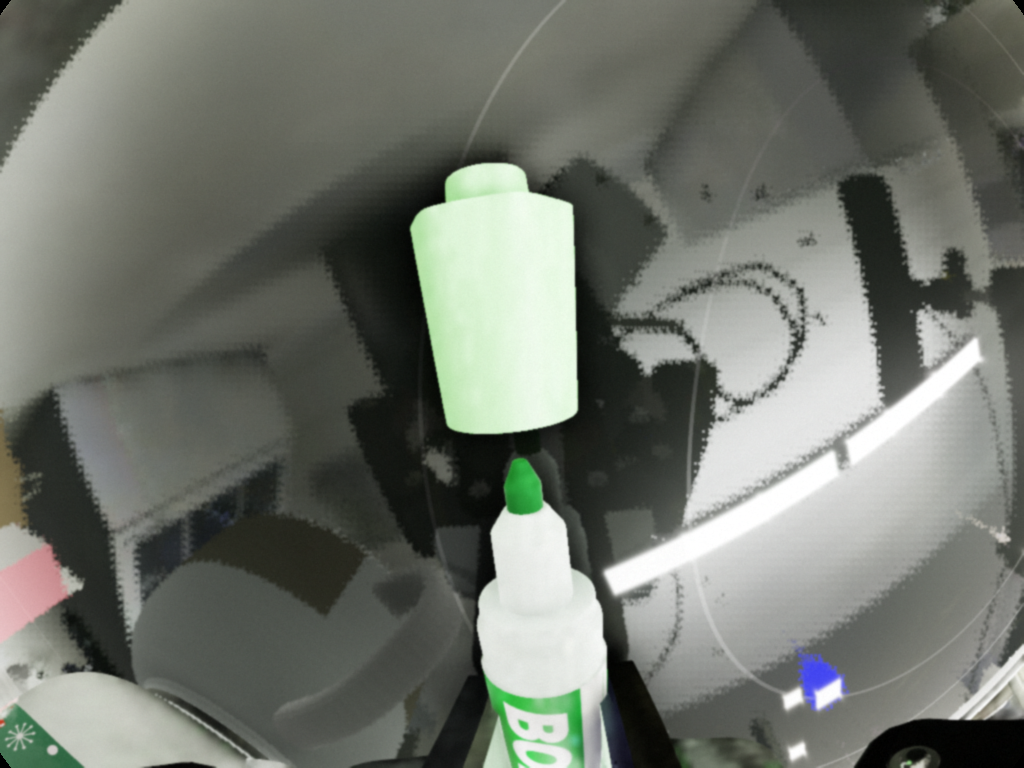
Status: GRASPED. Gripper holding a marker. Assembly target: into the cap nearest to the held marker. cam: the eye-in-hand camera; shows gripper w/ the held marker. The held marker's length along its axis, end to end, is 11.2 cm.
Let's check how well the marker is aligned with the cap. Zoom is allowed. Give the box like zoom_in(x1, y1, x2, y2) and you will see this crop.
zoom_in(340, 290, 700, 650)
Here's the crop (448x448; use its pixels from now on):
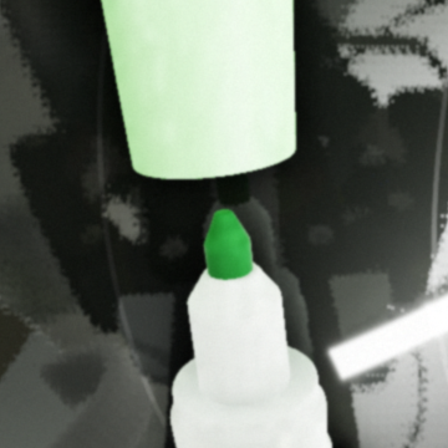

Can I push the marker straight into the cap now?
Yes. It's lined up and straight, so guide it straight in.
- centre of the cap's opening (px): (214, 156)
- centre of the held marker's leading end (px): (223, 211)
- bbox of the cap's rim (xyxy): [140, 140, 288, 176]
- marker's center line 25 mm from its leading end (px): (249, 420)
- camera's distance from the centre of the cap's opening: 5.0 cm
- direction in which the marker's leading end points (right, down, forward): [-0.12, -0.98, -0.14]
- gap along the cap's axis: 4.9 mm
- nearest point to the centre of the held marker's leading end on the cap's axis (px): (219, 206)
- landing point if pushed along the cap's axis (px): (217, 159)
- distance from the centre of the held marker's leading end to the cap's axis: 1.6 mm
